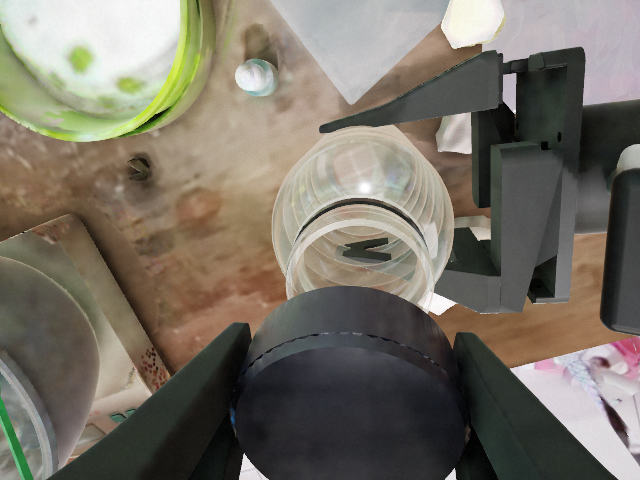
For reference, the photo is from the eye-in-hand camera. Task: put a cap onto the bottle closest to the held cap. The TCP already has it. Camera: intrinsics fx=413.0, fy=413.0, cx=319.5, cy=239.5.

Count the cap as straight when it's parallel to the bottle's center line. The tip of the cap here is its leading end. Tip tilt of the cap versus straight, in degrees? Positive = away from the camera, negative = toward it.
-6°

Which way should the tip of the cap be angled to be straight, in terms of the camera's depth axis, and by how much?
Away from the camera, 6°

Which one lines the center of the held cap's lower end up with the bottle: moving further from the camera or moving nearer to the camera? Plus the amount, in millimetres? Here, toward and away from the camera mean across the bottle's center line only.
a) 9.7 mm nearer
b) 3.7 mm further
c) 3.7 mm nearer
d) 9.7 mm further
c

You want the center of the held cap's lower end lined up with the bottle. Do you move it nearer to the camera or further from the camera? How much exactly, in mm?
3.7 mm nearer
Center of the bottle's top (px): (358, 289)
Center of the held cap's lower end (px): (349, 373)
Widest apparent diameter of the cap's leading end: 208 px
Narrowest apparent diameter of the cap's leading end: 158 px
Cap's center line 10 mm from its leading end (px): (347, 416)
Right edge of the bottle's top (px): (434, 293)
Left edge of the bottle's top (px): (285, 286)
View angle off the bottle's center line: 26 degrees
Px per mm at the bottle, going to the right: 4.1
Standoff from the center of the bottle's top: 27.8 mm
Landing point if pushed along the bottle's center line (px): (353, 302)
